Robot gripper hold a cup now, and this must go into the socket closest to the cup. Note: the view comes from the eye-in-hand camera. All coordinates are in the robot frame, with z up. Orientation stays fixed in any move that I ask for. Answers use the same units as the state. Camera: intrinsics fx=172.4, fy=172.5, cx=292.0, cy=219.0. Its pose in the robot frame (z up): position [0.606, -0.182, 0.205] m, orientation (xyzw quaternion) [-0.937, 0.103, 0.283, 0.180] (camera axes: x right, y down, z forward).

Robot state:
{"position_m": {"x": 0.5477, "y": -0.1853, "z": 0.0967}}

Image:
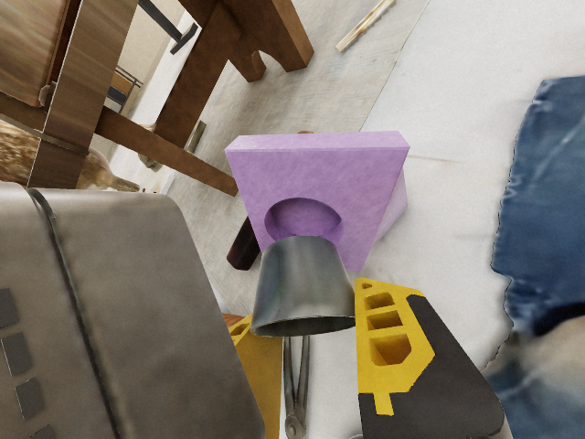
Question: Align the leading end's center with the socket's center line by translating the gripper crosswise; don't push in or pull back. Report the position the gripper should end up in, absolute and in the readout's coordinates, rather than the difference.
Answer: {"x": 0.5517, "y": -0.1826, "z": 0.1023}
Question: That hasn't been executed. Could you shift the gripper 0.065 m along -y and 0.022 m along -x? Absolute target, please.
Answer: {"x": 0.5257, "y": -0.2503, "z": 0.0967}
